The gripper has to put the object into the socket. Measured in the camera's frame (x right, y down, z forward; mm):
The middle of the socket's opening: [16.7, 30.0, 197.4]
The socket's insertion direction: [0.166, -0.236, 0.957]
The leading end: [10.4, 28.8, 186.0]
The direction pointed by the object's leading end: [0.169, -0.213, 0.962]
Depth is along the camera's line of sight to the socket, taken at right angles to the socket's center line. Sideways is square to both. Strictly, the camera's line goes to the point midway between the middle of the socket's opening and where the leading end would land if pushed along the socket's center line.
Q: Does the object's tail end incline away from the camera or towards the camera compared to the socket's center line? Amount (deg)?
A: towards, 1°
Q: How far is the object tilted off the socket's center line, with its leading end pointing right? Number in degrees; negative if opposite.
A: 0
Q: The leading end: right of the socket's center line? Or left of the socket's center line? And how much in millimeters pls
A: left, 5.2 mm
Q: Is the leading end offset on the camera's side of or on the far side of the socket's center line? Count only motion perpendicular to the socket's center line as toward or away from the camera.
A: camera's side
